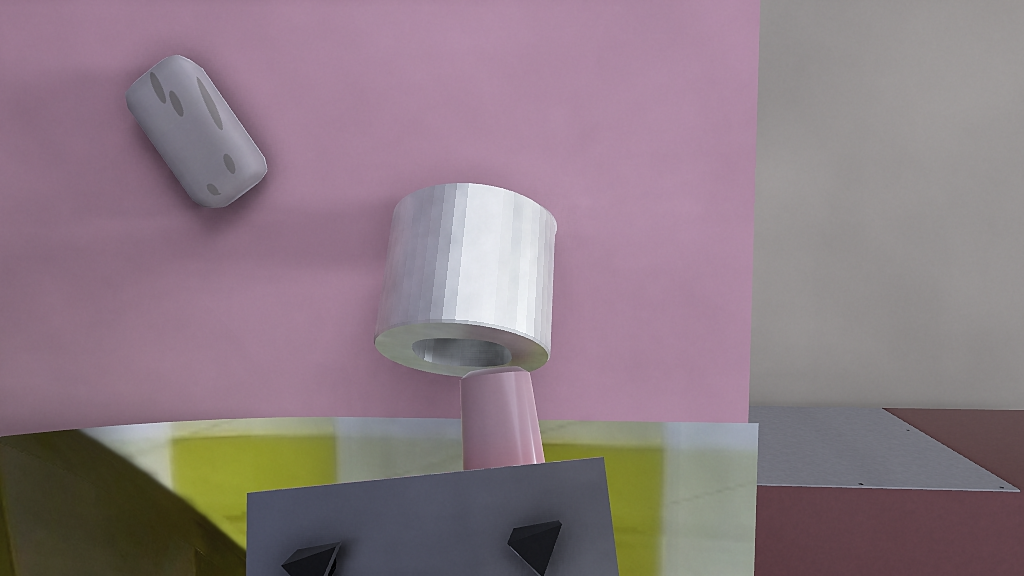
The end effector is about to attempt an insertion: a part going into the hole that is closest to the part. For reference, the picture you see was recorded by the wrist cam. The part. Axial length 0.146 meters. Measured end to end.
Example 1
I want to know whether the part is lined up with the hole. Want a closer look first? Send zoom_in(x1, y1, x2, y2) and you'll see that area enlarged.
zoom_in(340, 210, 610, 480)
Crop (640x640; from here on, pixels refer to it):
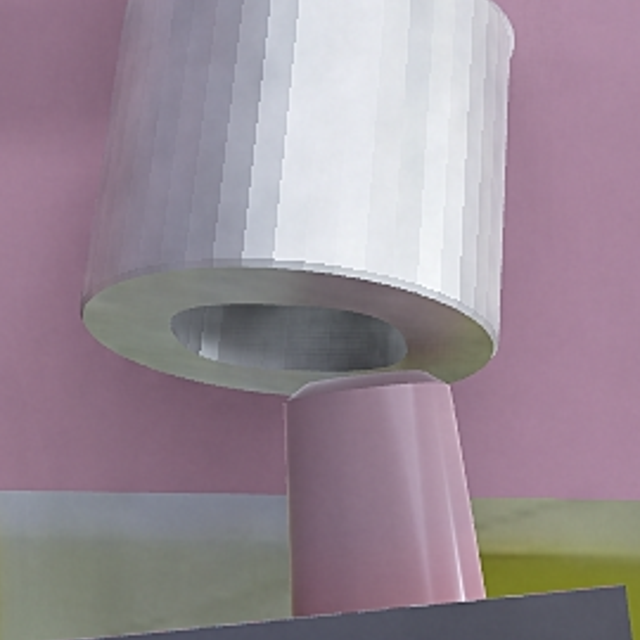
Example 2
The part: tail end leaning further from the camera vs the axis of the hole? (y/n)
Yes
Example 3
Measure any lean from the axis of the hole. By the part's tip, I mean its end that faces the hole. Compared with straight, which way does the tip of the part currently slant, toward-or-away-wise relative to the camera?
Toward the camera
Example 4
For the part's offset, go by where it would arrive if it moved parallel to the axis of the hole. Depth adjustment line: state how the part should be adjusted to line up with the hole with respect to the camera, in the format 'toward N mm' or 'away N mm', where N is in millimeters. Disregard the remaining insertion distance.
toward 2 mm
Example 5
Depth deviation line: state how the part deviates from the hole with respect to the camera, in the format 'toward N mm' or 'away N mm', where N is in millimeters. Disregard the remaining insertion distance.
away 2 mm
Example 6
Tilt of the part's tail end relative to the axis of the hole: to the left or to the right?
Right
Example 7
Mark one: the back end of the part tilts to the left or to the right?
right
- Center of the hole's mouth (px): [289, 339]
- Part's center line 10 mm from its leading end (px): [376, 485]
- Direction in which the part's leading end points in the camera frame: [-0.11, -0.96, 0.24]
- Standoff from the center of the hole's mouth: 3 mm
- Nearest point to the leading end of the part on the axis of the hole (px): [286, 368]
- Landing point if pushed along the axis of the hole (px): [367, 352]
